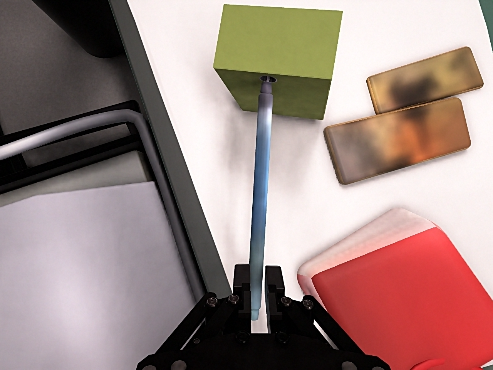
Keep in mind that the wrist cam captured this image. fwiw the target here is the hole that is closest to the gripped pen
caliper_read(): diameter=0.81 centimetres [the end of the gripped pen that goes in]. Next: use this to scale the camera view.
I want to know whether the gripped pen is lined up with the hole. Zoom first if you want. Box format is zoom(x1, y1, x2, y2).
zoom(240, 50, 340, 150)
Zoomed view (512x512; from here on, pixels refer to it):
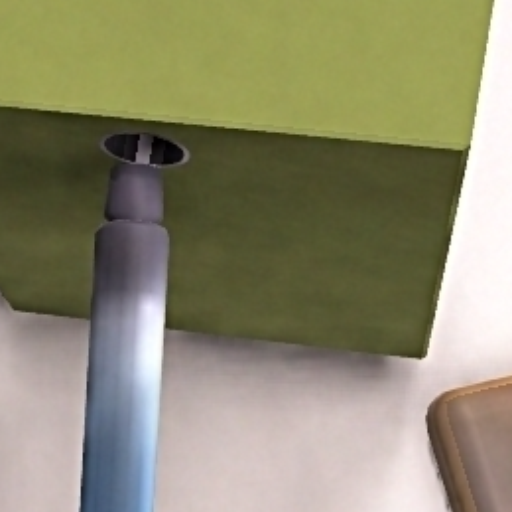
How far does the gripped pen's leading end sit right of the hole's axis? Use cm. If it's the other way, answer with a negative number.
-0.1
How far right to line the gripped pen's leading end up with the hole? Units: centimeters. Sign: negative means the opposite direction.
0.1
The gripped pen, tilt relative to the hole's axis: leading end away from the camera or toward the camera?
Toward
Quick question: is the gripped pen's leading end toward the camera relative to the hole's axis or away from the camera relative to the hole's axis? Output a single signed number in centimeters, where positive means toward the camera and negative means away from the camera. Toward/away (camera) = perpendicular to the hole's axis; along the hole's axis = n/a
0.0
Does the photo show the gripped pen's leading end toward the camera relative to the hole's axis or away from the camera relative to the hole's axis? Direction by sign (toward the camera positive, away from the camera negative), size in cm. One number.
0.0
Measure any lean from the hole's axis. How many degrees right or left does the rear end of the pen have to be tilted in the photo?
6.3° left.
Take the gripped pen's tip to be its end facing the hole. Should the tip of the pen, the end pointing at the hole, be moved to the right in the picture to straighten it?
Yes
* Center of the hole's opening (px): (144, 149)
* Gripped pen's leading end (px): (136, 170)
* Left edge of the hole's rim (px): (103, 143)
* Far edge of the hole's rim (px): (141, 163)
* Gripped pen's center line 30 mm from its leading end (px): (120, 449)
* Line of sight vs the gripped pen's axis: 74.2 degrees
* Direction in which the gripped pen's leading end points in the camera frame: [0.06, -1.00, -0.03]
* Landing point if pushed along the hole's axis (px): (139, 149)
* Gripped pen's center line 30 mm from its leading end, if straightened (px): (90, 443)
